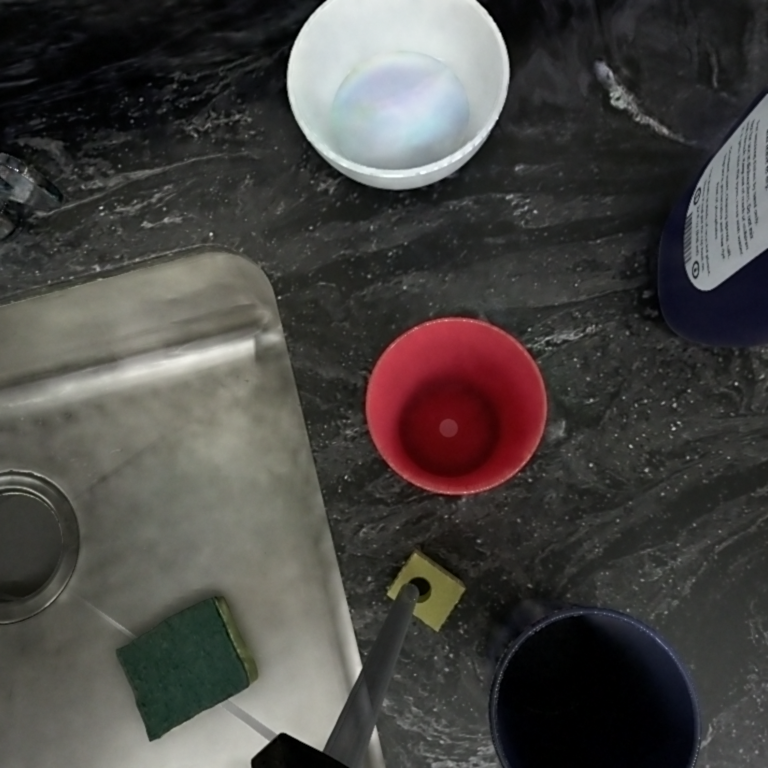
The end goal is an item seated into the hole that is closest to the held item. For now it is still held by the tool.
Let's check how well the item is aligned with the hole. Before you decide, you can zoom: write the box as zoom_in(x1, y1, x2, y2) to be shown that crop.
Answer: zoom_in(370, 540, 470, 640)
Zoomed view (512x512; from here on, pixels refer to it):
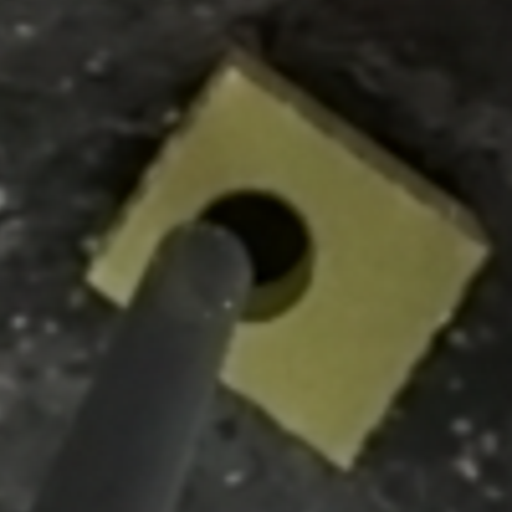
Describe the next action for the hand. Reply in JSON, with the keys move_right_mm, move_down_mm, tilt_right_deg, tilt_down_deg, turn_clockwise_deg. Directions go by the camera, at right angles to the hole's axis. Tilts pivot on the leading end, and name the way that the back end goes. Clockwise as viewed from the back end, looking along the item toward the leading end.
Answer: {"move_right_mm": 4.5, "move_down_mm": -0.7, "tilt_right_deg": 4, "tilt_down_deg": -6, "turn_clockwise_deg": 0}
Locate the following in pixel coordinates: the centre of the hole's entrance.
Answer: (249, 256)
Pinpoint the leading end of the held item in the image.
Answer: (199, 273)
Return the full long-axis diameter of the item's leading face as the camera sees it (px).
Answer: 105
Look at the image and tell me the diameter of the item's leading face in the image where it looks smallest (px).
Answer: 100
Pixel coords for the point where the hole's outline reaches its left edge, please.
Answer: (184, 255)
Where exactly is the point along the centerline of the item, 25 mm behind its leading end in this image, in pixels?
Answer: (173, 338)
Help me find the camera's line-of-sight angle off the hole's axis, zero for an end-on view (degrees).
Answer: 6
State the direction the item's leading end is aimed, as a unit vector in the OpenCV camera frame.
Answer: [0.12, 0.08, 0.99]
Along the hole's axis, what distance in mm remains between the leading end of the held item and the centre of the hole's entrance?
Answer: Hard to tell from nearly end-on: roughly 0 to 23 mm. A look from the side would settle it.
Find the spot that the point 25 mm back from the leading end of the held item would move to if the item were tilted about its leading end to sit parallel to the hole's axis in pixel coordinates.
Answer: (193, 305)
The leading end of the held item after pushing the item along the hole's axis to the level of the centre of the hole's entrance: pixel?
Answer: (201, 263)
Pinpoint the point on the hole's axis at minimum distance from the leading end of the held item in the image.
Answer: (249, 265)
